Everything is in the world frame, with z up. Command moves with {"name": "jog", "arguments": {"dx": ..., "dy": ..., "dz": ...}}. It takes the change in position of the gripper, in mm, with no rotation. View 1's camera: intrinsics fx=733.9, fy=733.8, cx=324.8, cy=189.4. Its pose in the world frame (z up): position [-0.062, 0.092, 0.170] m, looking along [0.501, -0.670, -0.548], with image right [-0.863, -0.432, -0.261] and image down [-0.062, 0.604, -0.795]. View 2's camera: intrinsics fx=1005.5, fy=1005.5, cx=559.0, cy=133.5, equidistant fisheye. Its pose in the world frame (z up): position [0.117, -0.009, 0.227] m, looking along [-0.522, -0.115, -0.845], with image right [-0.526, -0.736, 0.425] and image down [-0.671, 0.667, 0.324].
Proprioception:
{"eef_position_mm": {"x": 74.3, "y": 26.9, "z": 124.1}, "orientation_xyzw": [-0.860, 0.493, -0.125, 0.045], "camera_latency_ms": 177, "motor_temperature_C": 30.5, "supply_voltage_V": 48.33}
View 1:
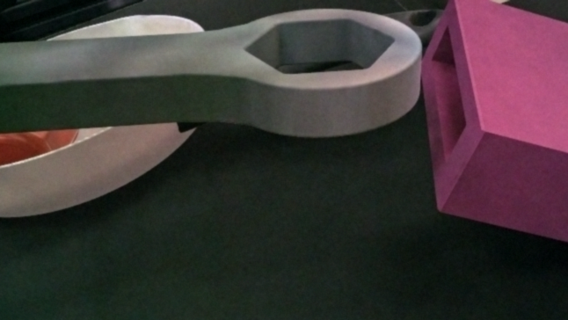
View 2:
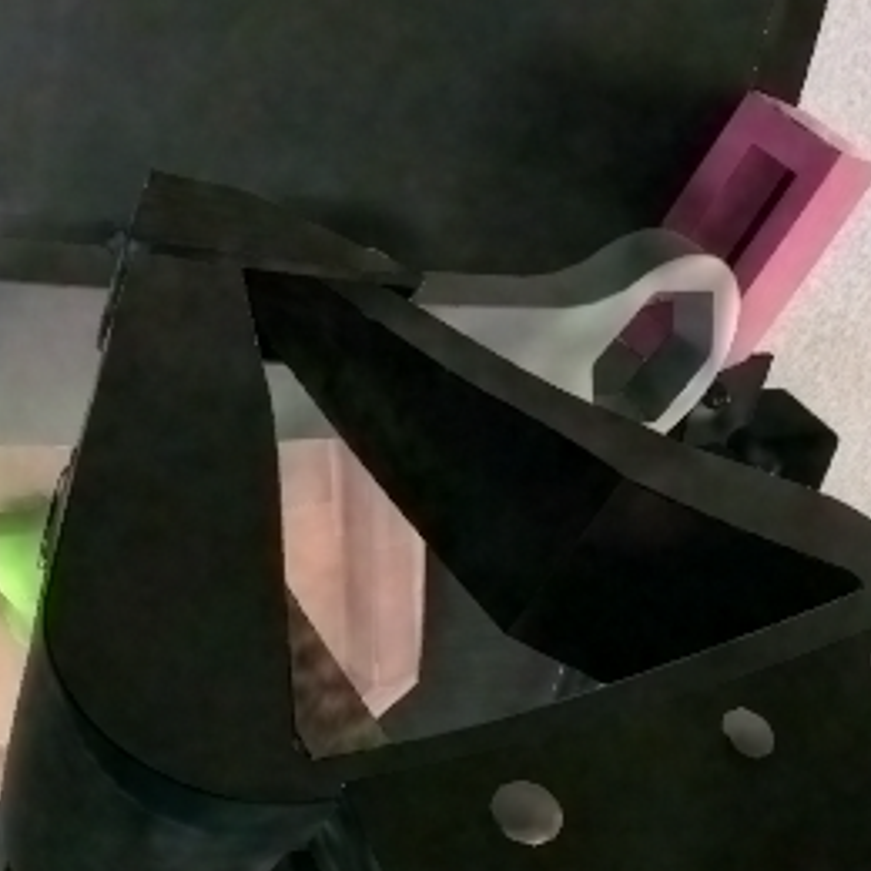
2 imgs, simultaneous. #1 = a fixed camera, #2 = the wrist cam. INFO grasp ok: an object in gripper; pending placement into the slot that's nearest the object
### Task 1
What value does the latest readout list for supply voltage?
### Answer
48.33 V
